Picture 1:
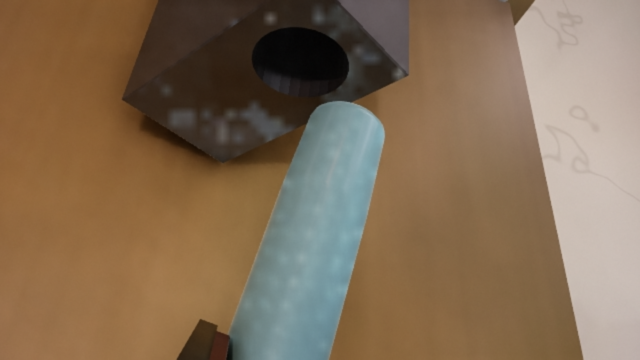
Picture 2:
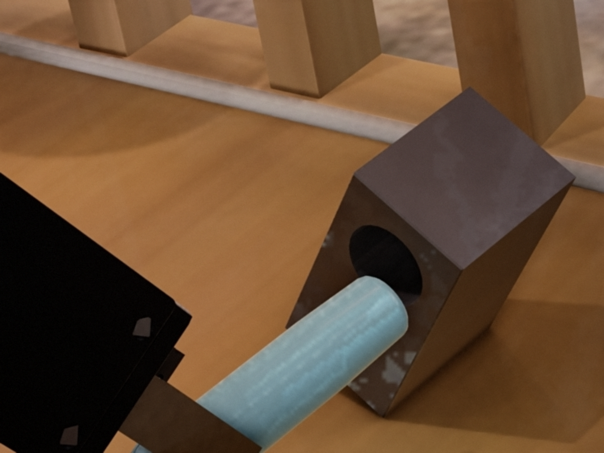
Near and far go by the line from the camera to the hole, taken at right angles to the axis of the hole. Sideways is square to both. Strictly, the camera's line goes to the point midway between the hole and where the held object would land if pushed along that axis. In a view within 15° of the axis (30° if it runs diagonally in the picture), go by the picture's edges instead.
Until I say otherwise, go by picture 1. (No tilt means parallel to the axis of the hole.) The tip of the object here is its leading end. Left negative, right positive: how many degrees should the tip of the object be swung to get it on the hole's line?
-10.6°
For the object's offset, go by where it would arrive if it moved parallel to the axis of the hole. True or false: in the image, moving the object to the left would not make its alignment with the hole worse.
True
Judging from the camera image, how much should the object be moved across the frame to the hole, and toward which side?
14.6 mm toward the left
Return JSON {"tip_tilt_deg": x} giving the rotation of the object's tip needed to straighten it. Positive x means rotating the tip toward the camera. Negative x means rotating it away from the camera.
{"tip_tilt_deg": -5.6}
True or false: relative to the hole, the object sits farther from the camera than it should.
True
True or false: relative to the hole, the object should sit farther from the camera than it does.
False
